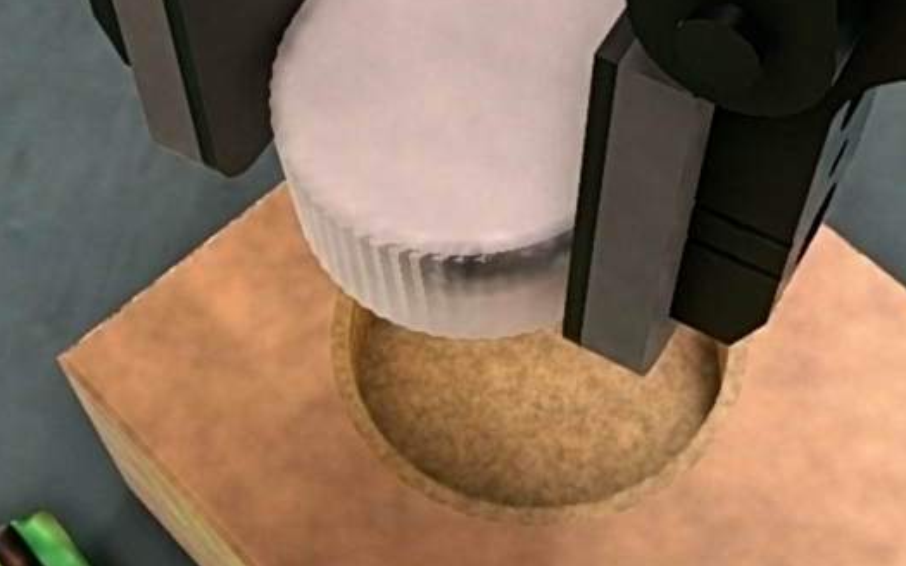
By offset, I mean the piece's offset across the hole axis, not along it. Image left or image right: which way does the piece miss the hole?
Image left
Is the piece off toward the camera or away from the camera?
away from the camera
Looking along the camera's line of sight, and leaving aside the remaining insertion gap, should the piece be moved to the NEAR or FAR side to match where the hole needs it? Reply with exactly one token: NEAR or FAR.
NEAR
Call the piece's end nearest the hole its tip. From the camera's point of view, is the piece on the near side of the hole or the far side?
The far side.
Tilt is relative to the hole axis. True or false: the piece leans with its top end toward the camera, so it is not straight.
True
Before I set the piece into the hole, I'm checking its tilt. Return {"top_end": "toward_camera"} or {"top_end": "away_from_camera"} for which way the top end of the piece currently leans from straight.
{"top_end": "toward_camera"}
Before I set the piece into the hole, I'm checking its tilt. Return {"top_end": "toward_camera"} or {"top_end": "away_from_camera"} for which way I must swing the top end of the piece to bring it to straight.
{"top_end": "away_from_camera"}
